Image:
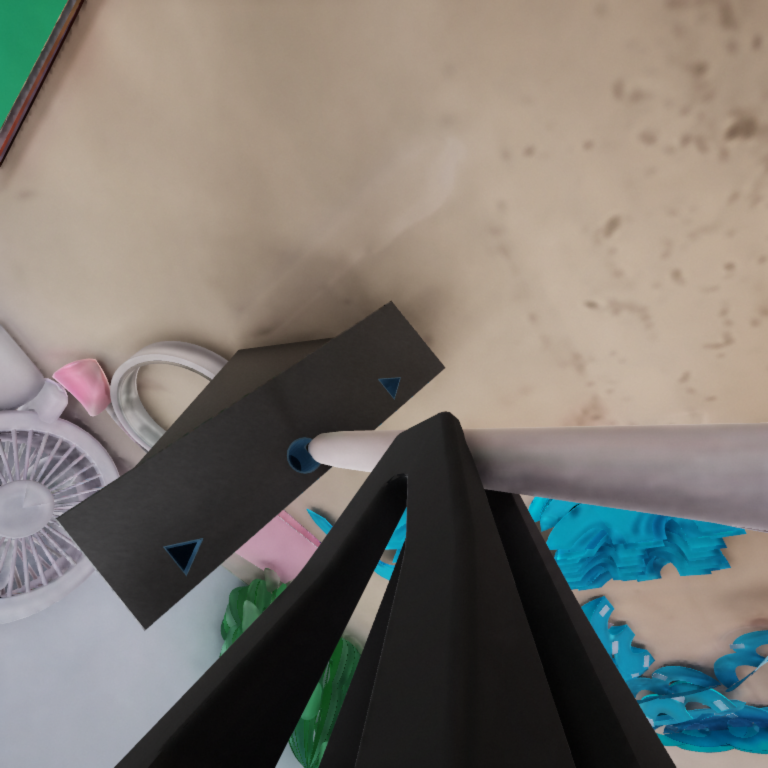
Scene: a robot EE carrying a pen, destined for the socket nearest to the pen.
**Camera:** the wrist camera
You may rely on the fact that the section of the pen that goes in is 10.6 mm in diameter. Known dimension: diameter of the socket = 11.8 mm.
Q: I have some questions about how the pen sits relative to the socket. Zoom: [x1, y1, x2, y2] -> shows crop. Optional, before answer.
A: [260, 390, 360, 490]
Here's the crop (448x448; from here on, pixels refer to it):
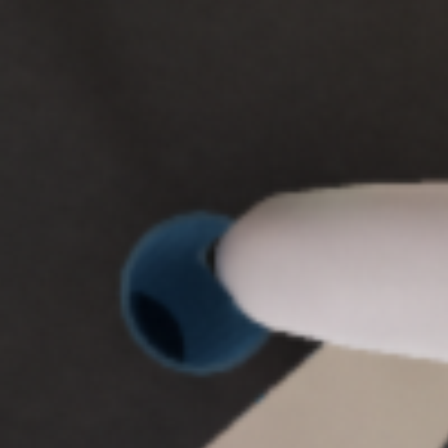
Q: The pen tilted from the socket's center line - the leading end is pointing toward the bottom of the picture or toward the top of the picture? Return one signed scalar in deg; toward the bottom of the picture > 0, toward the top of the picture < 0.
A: -13
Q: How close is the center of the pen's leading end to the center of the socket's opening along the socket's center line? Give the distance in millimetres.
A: 1.8 mm
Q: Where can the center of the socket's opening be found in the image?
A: (202, 292)
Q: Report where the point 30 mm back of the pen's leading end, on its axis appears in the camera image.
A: (371, 265)
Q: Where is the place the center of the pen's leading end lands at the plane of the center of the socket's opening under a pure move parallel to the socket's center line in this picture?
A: (198, 260)
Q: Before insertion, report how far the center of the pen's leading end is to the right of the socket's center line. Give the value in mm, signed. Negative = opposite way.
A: -0.5
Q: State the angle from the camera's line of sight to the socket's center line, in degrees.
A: 19°
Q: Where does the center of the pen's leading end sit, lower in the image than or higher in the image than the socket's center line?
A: Higher
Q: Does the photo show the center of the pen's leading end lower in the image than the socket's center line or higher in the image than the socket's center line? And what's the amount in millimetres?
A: Higher, 2.5 mm
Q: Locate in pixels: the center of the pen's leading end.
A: (204, 255)
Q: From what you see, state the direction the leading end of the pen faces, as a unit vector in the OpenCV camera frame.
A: [-0.52, 0.10, 0.85]
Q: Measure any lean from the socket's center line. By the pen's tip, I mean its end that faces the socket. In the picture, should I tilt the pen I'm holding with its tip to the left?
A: No
